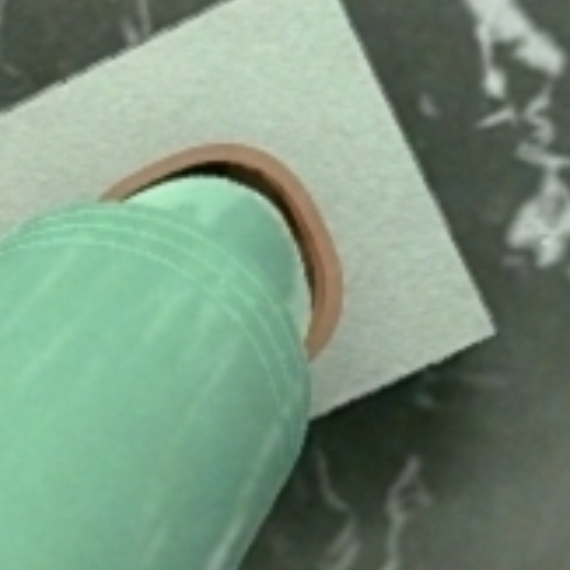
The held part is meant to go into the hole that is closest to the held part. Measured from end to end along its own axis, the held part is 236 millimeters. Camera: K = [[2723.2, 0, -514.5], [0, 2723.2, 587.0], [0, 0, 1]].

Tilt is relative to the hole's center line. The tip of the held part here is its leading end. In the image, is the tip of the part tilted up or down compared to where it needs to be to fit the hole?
up
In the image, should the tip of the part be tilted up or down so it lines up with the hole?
down
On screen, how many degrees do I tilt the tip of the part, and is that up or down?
15°, down
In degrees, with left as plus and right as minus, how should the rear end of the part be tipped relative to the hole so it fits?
-14°
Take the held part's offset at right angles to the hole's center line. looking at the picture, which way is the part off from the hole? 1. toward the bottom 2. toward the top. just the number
2
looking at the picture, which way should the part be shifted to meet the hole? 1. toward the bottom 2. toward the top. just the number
1
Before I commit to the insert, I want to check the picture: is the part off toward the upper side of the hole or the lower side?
It's off toward the upper side in the picture.
